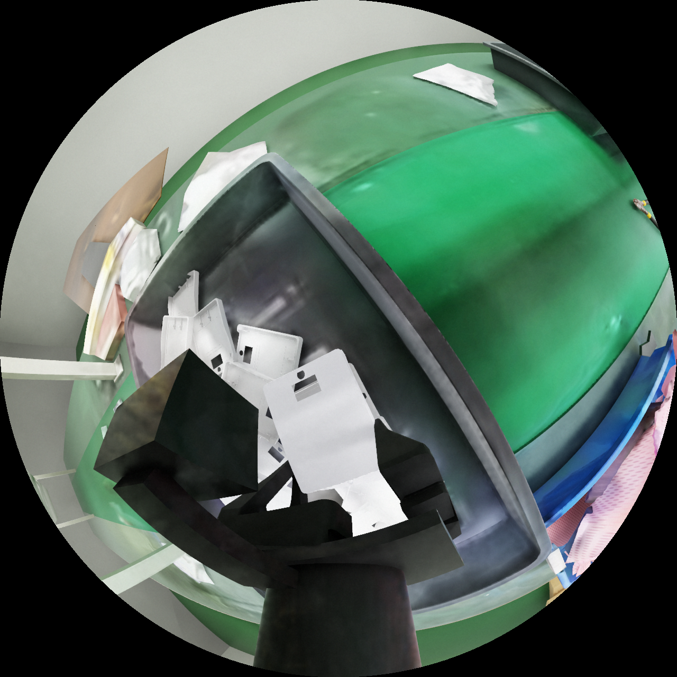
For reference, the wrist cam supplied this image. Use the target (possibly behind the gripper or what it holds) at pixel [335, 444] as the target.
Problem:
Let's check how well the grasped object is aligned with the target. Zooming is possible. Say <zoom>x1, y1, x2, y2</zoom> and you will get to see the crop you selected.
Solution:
<zoom>220, 160, 530, 470</zoom>
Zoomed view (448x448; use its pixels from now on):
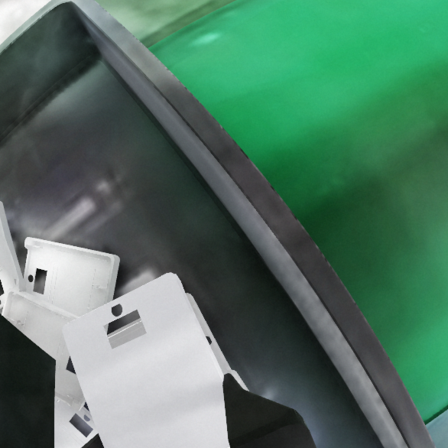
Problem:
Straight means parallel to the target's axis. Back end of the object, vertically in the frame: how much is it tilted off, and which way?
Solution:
11.9°, up
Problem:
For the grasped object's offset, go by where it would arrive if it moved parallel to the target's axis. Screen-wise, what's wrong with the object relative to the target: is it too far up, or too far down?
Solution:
It's too far up on the screen.
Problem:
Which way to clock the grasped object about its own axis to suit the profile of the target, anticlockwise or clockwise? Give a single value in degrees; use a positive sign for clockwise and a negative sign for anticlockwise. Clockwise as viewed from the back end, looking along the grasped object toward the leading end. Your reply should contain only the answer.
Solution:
7.1
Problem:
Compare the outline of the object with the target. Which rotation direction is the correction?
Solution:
Clockwise
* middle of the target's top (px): [167, 410]
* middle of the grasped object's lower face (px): [151, 380]
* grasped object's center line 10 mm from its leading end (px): [144, 381]
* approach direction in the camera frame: [0.28, 0.08, 0.96]
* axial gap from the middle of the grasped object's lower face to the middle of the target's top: 30 mm
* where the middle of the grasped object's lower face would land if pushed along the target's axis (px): [169, 366]
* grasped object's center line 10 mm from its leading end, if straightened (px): [144, 386]
